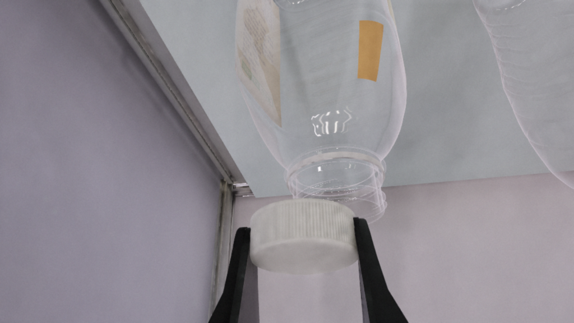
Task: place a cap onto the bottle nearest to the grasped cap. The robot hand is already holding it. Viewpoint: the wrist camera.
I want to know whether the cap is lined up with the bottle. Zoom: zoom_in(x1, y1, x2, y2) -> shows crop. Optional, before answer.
zoom_in(180, 33, 470, 323)
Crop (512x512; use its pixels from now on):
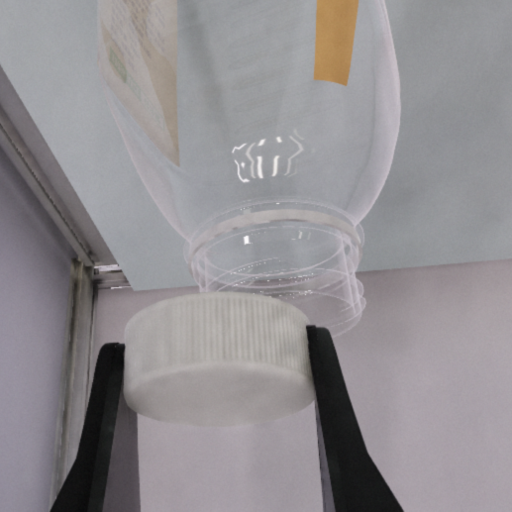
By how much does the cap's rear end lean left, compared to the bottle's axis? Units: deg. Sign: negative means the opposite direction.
0.4
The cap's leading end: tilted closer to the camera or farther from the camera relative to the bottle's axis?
Farther
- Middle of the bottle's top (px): (280, 322)
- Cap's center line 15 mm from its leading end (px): (219, 398)
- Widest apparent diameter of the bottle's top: 161 px
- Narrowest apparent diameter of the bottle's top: 57 px
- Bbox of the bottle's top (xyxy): [202, 290, 362, 348]
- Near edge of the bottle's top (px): (281, 289)
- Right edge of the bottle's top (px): (362, 317)
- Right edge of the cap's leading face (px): (310, 329)
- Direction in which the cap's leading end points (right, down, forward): [-0.01, -0.83, 0.56]
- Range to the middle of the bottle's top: 14.0 cm
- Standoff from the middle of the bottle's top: 0.22 cm
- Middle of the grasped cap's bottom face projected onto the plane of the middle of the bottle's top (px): (216, 324)
